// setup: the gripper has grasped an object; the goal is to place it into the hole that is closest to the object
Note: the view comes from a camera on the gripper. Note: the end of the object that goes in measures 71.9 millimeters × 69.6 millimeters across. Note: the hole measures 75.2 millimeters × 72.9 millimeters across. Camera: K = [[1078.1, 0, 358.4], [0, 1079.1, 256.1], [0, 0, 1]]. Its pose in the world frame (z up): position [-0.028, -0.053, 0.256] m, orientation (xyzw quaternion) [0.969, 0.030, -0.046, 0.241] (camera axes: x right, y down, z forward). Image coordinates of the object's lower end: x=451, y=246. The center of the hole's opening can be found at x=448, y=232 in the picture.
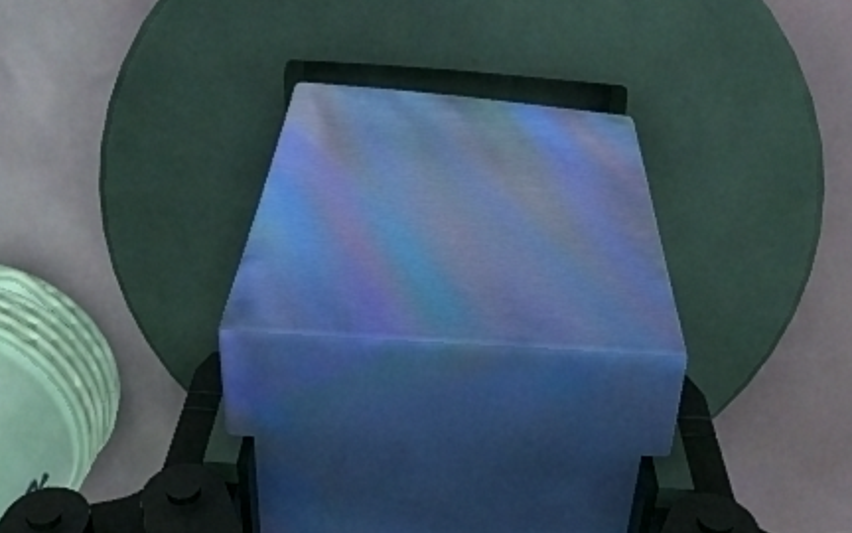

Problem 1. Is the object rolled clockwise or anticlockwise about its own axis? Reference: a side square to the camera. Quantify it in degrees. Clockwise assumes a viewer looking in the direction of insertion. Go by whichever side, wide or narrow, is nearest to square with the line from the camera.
Clockwise, 5°
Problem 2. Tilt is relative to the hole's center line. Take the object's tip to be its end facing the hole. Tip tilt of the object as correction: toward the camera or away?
As correction, the tip should be tilted 5° away from the camera.
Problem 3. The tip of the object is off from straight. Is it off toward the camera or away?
toward
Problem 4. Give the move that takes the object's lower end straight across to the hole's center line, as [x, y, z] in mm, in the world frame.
[-0.8, 0.1, 0.0]
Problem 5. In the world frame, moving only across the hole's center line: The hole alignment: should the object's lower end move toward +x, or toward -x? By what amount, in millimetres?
-x, 0.8 mm
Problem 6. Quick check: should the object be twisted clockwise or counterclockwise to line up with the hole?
counterclockwise
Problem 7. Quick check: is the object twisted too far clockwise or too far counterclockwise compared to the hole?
clockwise
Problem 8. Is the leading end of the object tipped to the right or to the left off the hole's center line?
Left
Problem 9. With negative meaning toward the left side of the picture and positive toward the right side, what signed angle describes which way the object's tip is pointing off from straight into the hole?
-2°
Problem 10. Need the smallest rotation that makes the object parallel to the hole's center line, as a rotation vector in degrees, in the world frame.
[-5, -2, 0]
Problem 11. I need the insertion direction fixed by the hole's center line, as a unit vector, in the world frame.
[0.00, 0.00, -1.00]
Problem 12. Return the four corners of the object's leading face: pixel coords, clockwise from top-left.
x=295, y=79, x=644, y=106, x=584, y=388, x=290, y=363
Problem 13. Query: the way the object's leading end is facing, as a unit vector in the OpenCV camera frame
[0.08, -0.54, 0.84]
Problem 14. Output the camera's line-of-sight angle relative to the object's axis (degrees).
32°
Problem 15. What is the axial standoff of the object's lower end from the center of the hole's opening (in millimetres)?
6.4 mm
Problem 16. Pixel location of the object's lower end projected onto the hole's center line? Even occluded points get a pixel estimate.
x=447, y=245
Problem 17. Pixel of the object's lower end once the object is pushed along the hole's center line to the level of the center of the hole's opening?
x=452, y=233
